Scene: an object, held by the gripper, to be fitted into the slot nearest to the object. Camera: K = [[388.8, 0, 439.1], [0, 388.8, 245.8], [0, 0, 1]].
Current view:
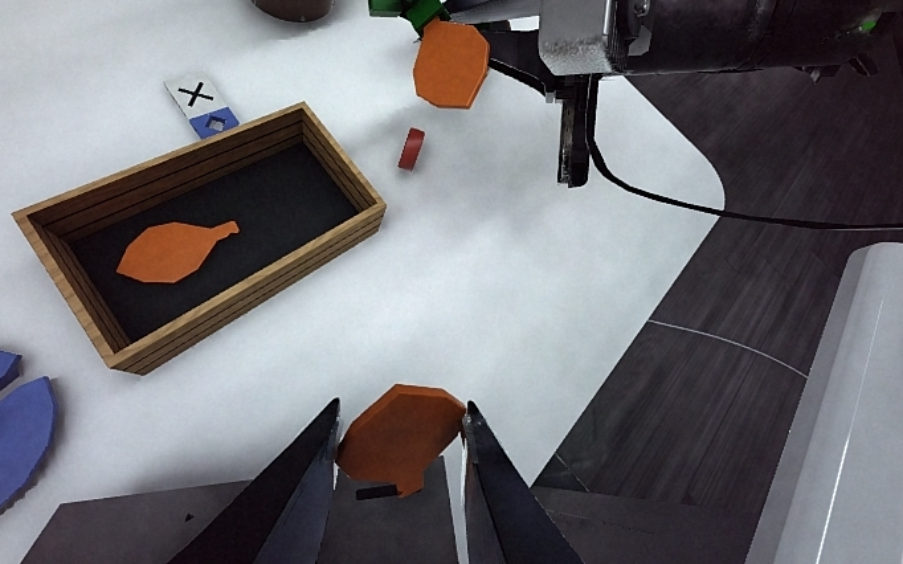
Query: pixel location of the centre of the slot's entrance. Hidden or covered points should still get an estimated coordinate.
x=388, y=490
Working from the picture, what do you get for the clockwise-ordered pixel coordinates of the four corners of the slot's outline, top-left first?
x=355, y=489, x=420, y=481, x=421, y=491, x=355, y=500
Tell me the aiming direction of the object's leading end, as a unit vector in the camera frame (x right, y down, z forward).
[0.00, 0.77, 0.64]
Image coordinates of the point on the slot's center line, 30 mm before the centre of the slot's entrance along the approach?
x=381, y=438
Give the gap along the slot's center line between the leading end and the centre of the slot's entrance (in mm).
21
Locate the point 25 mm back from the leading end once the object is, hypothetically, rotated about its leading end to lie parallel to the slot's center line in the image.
x=406, y=437
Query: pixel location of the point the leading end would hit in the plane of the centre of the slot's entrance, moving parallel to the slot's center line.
x=412, y=524
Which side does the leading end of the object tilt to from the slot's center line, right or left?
right
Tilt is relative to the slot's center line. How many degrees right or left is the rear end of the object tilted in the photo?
1.6° left.
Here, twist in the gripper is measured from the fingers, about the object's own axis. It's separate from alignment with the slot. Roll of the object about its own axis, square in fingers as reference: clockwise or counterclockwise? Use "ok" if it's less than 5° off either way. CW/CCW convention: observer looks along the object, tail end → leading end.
counterclockwise
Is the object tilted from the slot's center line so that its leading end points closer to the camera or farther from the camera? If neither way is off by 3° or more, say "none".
farther
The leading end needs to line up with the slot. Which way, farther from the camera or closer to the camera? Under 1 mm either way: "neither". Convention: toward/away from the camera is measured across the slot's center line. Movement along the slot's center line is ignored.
farther
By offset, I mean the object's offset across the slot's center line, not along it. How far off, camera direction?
12 mm too close to the camera.
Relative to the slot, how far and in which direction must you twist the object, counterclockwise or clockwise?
Twist it 14.8° clockwise.
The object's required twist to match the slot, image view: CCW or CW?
CW
